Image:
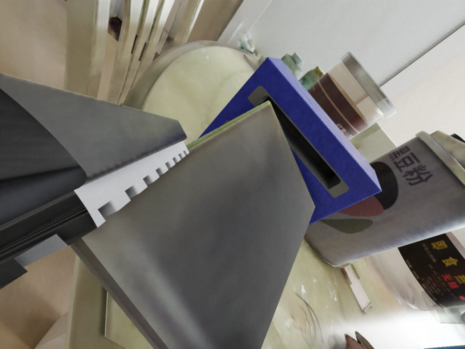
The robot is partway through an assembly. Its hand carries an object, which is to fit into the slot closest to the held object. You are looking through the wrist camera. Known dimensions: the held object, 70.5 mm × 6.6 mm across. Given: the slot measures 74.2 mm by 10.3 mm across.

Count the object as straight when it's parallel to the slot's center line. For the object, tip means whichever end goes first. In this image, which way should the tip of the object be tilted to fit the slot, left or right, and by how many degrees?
Left, 4 degrees
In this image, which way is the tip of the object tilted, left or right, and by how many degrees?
Right, 4 degrees
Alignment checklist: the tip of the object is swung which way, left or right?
right
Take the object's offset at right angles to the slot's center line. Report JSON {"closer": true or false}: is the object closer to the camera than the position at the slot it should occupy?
{"closer": false}
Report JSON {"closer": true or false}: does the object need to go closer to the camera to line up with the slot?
{"closer": true}
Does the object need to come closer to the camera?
Yes.
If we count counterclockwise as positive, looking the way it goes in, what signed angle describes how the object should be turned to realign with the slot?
18°
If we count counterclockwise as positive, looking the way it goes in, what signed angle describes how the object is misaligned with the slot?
-18°
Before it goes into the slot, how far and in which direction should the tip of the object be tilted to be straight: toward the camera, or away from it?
7° away from the camera
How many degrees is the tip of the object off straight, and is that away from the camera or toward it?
7°, toward the camera
